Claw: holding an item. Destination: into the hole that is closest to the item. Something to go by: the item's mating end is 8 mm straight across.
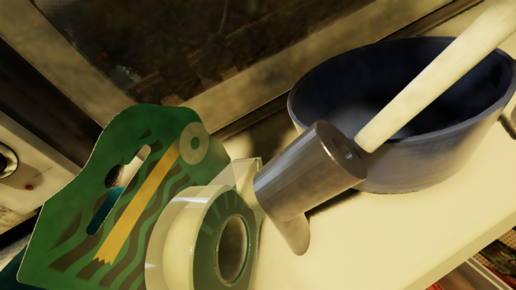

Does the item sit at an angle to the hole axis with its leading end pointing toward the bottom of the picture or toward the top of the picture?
Down
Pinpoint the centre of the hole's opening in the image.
(342,147)
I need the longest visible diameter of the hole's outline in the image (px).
30
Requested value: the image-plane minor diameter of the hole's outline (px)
9
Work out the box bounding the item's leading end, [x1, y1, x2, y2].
[352, 137, 371, 153]
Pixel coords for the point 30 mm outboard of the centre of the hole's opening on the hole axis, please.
(428,88)
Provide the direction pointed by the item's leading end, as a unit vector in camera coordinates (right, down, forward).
[-0.47, 0.69, 0.55]
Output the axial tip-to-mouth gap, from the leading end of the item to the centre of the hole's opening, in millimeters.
5.8
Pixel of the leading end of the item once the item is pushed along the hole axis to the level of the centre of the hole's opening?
(348,154)
